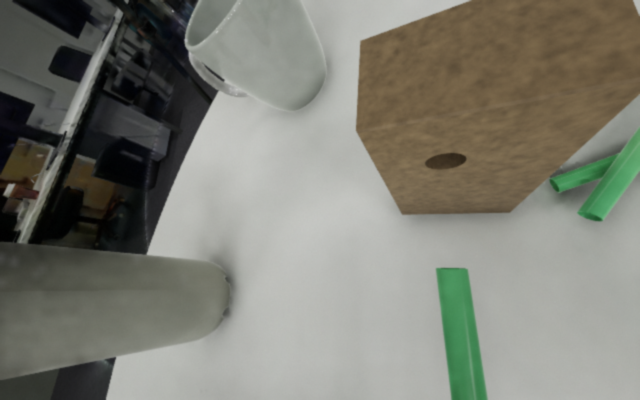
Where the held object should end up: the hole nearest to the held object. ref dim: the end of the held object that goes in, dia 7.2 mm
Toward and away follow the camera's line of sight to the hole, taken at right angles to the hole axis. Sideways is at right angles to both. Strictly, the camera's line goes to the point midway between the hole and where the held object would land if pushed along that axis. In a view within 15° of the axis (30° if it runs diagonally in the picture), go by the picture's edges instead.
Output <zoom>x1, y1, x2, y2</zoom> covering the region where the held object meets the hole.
<zoom>270, 30, 640, 400</zoom>
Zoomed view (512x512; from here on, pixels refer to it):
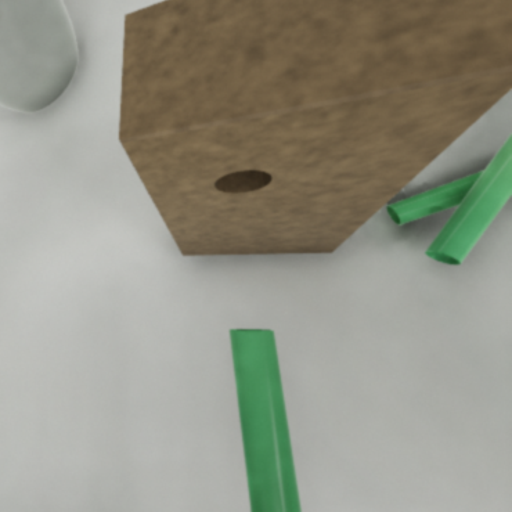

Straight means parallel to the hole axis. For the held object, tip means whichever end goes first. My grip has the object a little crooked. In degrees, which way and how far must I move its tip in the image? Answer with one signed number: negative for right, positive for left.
-3°
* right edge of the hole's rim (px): [272, 178]
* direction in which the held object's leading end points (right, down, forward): [0.00, -0.97, 0.25]
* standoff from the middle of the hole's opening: 32.0 mm
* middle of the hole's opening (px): [242, 182]
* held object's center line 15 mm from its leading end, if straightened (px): [257, 421]
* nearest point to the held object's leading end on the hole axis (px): [253, 331]

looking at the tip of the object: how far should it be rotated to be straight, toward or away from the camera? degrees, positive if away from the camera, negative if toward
+4°

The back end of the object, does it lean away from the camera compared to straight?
Yes
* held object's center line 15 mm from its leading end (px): [263, 420]
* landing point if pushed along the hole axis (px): [239, 173]

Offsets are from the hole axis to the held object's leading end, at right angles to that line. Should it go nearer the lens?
No

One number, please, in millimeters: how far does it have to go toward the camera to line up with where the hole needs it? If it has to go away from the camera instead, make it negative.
-4.9 mm
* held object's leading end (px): [250, 329]
